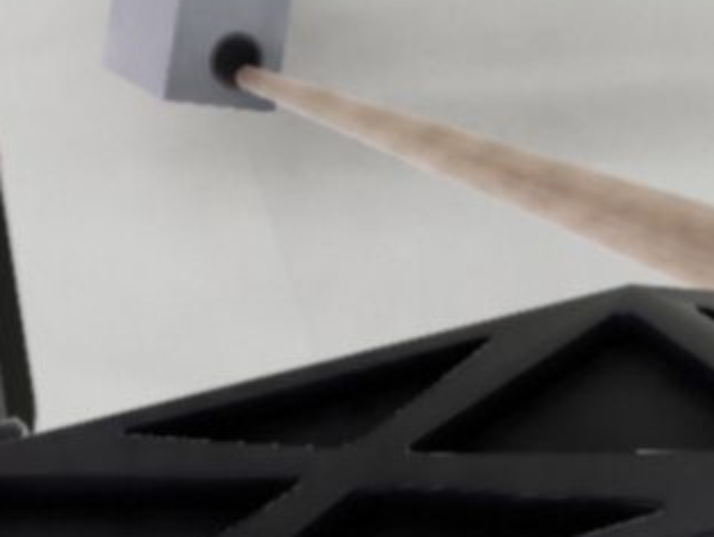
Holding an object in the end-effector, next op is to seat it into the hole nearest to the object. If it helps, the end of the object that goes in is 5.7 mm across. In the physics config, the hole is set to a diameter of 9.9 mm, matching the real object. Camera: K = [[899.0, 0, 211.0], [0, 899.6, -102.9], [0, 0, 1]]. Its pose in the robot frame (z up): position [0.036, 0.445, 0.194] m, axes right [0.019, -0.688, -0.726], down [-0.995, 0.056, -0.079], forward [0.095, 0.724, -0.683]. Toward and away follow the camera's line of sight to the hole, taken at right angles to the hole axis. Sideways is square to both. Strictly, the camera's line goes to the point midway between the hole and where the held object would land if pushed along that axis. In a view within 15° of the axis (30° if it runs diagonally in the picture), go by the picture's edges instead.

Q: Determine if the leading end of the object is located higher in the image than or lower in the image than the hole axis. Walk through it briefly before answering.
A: Leading end at (245, 76), hole at (236, 60)
Gap along the axis ≈ 3.5 mm
Pushed straight in, it lands at (239, 74)
Its miss has a component of 12.0 px down in the image
Scale that way ≈ 4.75 px/mm
Offset = 12.0 / 4.75 = 2.5 mm
Answer: Lower
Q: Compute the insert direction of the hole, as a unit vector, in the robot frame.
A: [0.04, 0.92, -0.40]
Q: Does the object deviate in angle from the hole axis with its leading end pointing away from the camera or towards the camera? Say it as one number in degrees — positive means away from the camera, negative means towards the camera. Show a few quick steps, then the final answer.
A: If it were straight, the object would be seen about 24° from end-on
It's seen about 23° from end-on
Its rear end leans 24 - 23 = 1° towards the camera, so its leading end points away from the camera
Answer: +1
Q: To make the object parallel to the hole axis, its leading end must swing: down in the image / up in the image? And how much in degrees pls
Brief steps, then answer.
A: Leading end at (245, 76)
50 mm back along its center line: (364, 120)
If it were straight, that would be at (365, 123)
The difference has a component of 2.2 px up in the image
At about 6.44 px/mm, that's 2.2 / 6.44 = 0.3 mm
Its rear end leans asin(0.3 / 50) = 0° that way
Answer: 0 degrees
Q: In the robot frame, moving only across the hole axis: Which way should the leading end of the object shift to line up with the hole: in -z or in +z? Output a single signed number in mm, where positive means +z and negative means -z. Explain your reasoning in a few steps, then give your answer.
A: Move down in the image ≈ -2.5 mm, along [-0.94, 0.17, 0.29]
Move away from the camera ≈ -1.7 mm, along [-0.33, -0.36, -0.87]
z: -2.5 × 0.29 + -1.7 × -0.87 = 0.8 mm
Answer: +0.8
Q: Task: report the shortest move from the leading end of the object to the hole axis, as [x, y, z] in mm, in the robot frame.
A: [2.9, 0.2, 0.7]
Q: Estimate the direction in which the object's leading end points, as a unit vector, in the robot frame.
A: [0.03, 0.92, -0.40]
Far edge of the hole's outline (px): (256, 67)
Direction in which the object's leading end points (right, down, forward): [-0.34, 0.05, 0.94]
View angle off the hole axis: 23 degrees
